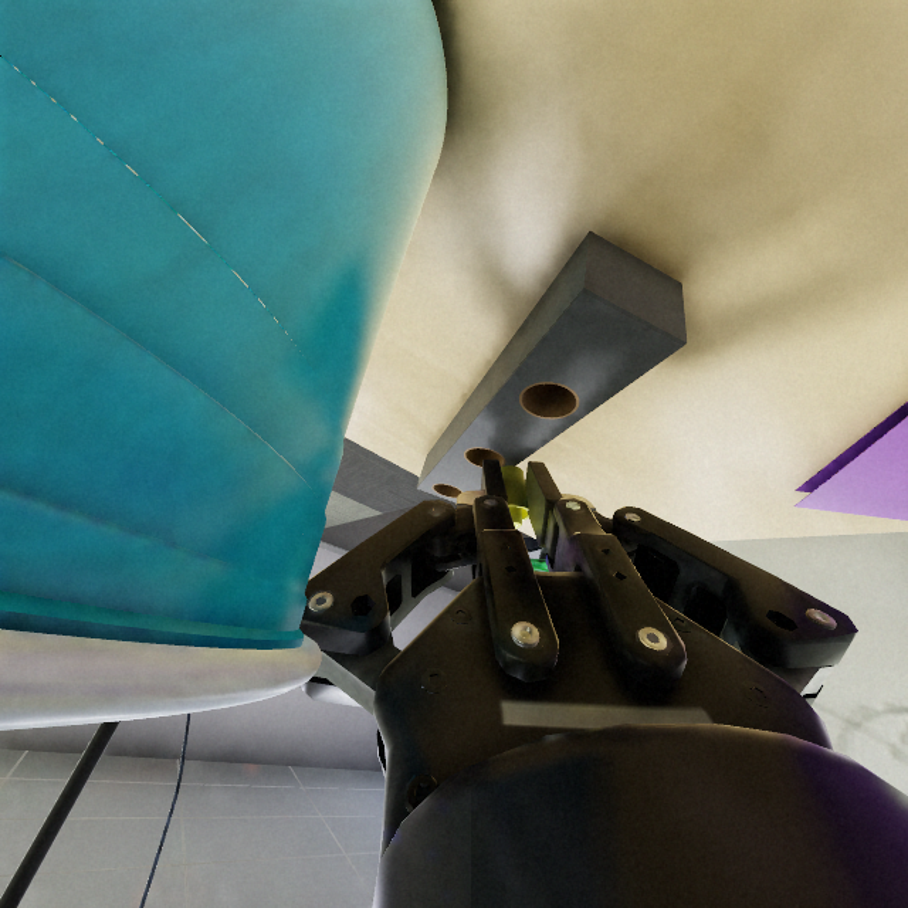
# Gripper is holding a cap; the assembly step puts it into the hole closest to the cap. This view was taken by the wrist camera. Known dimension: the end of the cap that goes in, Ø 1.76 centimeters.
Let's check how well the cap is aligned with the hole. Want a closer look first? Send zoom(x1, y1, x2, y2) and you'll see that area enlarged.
zoom(430, 400, 580, 550)
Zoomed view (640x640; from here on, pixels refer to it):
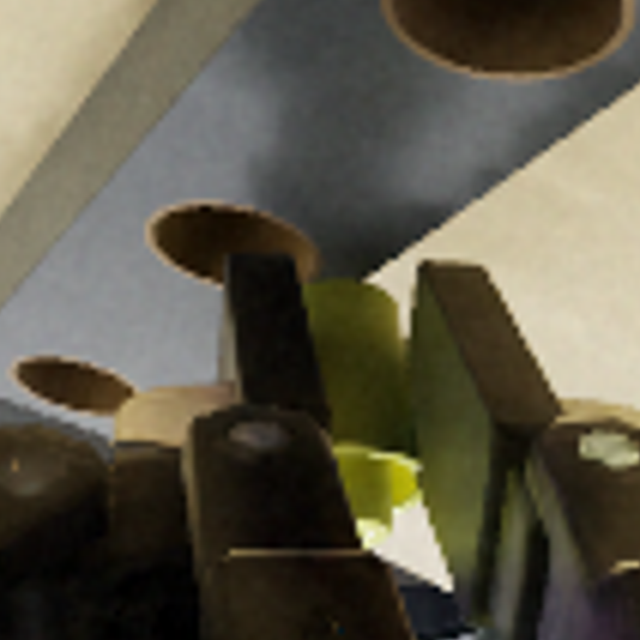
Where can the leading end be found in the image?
(335, 313)
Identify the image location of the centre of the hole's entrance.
(232, 249)
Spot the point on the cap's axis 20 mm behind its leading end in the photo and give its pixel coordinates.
(346, 468)
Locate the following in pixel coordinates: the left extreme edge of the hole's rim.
(152, 232)
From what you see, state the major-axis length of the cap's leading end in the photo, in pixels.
127 px
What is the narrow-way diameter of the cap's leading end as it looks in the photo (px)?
66 px
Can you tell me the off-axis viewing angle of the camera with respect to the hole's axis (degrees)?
62.1 degrees
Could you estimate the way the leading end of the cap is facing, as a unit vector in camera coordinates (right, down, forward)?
[0.03, -0.82, 0.57]
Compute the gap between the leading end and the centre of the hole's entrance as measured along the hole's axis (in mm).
4.4 mm
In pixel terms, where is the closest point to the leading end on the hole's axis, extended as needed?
(224, 282)
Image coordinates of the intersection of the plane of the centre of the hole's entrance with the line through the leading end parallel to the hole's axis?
(341, 280)
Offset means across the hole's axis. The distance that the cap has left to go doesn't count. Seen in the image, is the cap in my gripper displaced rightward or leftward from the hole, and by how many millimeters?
Rightward, 13.3 mm
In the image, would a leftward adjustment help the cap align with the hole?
Yes
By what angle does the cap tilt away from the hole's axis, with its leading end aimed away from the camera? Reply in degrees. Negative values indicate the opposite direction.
6.8
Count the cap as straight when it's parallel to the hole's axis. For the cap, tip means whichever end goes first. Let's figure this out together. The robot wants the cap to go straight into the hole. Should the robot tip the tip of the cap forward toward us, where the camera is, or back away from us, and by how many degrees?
Forward toward us, 6.8 degrees.
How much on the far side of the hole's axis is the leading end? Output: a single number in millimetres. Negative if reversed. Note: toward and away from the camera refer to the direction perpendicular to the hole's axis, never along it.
2.2
